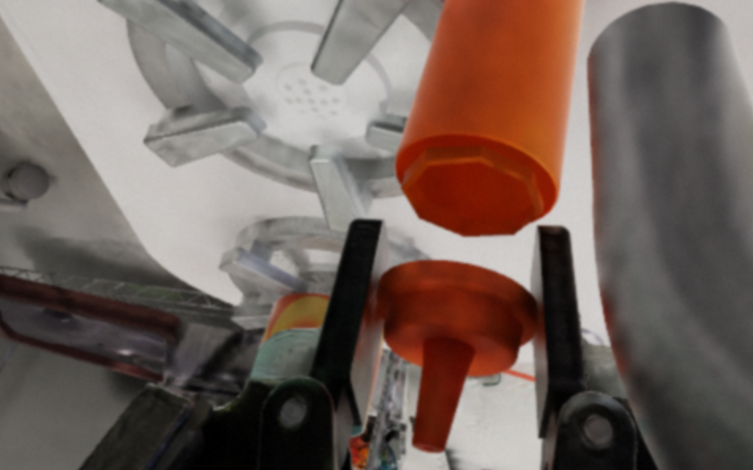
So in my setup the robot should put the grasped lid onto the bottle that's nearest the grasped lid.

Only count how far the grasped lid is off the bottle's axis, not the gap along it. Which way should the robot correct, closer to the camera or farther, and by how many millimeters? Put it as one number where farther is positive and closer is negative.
-18.2 mm
